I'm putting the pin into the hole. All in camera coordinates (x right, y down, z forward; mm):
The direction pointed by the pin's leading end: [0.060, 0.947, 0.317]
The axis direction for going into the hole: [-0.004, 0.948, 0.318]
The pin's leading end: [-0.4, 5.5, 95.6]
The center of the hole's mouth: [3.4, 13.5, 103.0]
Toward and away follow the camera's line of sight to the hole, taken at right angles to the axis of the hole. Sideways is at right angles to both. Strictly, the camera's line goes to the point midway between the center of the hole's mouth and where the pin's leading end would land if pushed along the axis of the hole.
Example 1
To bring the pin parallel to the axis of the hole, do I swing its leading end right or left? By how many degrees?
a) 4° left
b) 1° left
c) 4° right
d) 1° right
a

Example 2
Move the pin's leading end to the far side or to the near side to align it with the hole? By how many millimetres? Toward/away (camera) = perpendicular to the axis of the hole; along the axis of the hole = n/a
Far side, 4.6 mm

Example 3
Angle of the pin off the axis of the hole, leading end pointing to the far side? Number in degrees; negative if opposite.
0

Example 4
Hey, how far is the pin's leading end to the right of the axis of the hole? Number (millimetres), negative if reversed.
-3.7
